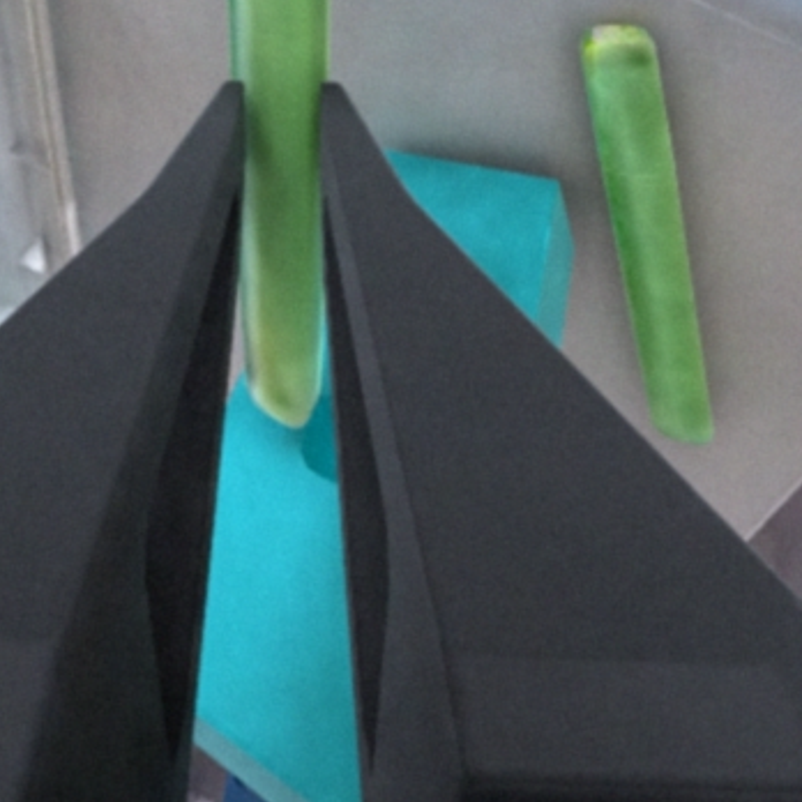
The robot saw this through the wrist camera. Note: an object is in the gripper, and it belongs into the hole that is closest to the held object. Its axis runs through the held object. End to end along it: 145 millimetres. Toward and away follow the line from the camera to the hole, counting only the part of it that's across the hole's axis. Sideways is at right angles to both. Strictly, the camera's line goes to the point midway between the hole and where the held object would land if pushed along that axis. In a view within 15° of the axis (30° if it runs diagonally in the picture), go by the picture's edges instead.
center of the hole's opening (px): x=348, y=440
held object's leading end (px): x=283, y=398
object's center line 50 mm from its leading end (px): x=280, y=205
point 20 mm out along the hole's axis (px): x=320, y=377
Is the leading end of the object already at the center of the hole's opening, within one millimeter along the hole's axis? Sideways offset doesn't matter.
no
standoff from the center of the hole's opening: 17.9 mm
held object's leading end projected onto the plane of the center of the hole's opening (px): x=309, y=454
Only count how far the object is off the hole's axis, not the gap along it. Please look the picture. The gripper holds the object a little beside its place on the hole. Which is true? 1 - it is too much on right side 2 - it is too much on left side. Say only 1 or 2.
2
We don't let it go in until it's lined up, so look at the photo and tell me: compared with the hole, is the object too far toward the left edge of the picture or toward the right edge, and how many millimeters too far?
Toward the left edge, 8.0 mm
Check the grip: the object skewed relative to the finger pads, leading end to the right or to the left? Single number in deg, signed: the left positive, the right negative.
-0.2
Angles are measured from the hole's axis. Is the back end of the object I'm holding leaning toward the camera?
Yes.
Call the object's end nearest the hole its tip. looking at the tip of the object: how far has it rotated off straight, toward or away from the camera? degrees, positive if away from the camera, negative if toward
+7.2°
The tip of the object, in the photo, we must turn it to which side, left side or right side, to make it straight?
right
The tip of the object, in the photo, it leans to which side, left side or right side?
left
